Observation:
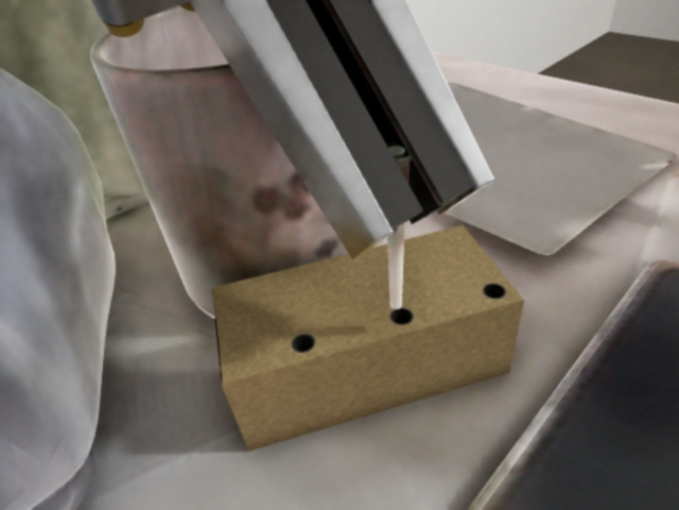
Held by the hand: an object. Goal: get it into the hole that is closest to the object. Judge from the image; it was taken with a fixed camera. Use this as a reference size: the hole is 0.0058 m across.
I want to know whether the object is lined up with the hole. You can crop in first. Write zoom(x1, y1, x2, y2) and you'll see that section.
zoom(300, 190, 480, 370)
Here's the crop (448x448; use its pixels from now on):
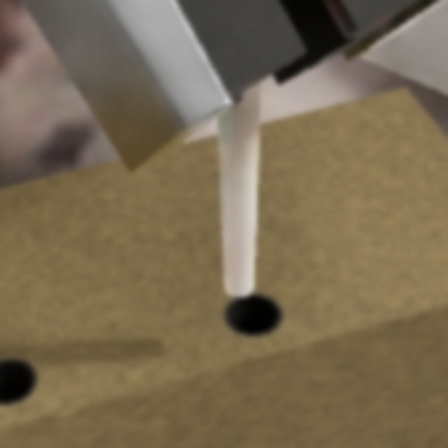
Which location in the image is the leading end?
x=239, y=286
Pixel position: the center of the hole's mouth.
x=253, y=314
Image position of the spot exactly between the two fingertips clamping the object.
x=279, y=48
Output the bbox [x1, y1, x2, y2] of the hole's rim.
[228, 296, 278, 333]
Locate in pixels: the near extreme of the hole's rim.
x=253, y=333
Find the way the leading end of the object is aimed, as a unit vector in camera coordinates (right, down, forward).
[0.09, 0.74, 0.66]
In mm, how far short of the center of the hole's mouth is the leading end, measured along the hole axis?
9.4 mm
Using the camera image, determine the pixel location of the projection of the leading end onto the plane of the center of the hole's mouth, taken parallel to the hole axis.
x=241, y=343
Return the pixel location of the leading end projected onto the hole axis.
x=251, y=257
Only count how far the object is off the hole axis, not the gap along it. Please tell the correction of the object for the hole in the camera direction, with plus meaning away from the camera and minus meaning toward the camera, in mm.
+4.4 mm
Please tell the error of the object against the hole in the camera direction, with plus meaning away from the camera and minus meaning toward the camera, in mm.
-4.4 mm
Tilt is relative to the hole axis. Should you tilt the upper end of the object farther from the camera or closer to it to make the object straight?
farther
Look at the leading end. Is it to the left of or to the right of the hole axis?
Left
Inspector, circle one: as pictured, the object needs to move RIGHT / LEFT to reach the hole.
Right
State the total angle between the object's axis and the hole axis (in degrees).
2°
